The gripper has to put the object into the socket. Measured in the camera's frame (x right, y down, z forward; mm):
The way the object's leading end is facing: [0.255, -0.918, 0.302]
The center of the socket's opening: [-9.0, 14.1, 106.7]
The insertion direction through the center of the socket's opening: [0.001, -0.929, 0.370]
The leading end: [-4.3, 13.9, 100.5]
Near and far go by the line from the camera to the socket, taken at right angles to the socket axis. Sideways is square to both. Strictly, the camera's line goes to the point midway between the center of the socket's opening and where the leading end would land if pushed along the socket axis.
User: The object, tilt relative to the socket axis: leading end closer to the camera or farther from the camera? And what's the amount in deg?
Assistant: Closer, 4°
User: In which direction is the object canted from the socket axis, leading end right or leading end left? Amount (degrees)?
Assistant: Right, 14°
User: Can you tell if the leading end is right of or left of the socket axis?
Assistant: Right
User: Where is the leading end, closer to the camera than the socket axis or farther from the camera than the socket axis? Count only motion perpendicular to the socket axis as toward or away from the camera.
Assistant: Closer
